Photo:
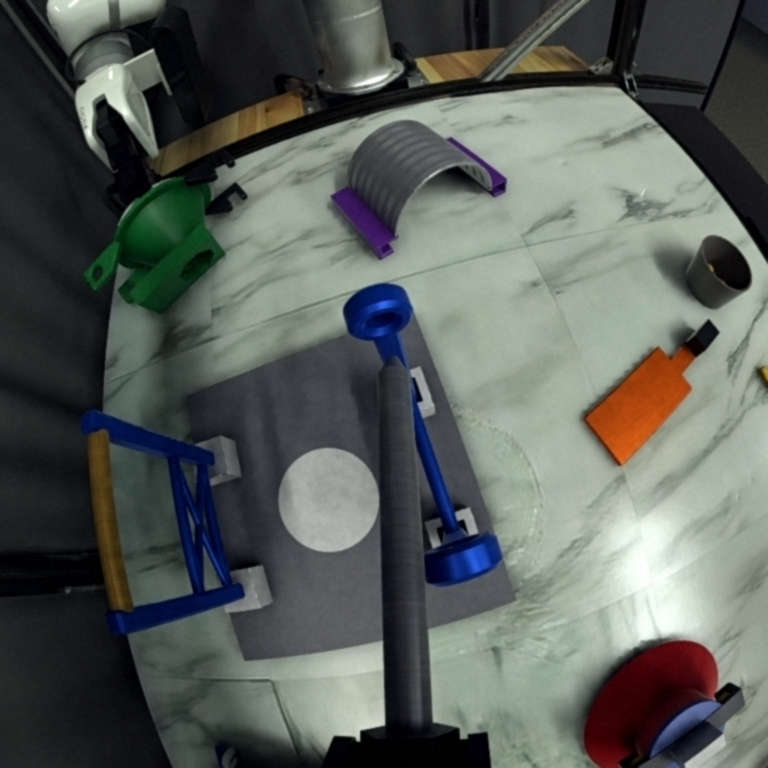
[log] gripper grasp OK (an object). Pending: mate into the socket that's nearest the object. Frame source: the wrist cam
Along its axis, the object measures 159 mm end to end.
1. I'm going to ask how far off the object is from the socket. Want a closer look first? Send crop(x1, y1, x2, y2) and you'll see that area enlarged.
crop(290, 260, 480, 450)
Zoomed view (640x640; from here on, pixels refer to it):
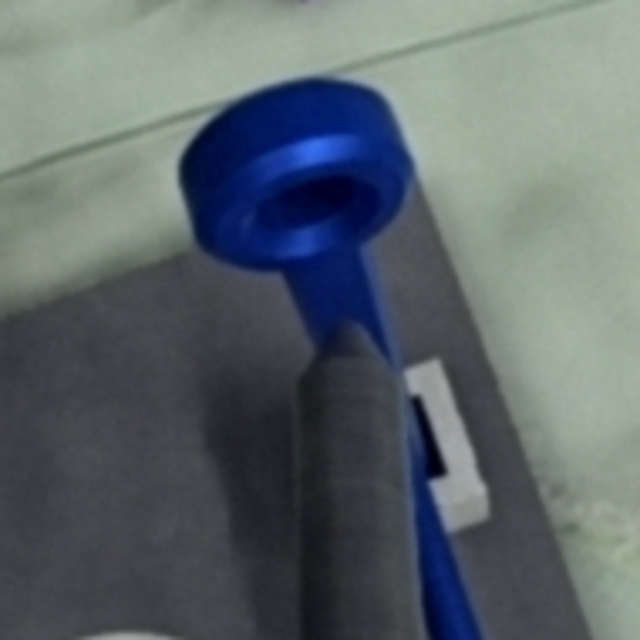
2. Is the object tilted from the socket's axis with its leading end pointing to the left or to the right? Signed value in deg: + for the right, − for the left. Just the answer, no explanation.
11
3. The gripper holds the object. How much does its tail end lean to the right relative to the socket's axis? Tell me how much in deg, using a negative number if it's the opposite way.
-11
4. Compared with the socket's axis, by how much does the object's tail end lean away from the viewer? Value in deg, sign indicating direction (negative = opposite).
-21
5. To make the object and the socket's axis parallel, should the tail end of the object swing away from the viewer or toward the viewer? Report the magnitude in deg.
away, 21°
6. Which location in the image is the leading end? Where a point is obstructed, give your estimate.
(345, 331)
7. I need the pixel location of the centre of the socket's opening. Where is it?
(311, 218)
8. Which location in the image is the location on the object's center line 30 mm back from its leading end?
(356, 549)
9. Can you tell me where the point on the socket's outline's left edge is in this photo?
(245, 241)
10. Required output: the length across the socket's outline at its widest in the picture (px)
136 px
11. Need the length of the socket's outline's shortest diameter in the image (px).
65 px
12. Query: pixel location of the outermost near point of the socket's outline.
(299, 185)
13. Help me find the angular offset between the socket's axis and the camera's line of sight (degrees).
61°
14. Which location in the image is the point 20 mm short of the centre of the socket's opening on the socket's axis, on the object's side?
(361, 365)
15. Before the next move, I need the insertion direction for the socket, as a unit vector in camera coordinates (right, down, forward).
[-0.29, -0.89, 0.35]
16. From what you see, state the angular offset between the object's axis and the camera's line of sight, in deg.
47°
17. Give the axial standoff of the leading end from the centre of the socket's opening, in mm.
15 mm
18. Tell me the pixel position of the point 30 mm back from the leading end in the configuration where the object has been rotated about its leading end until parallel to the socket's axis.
(428, 574)
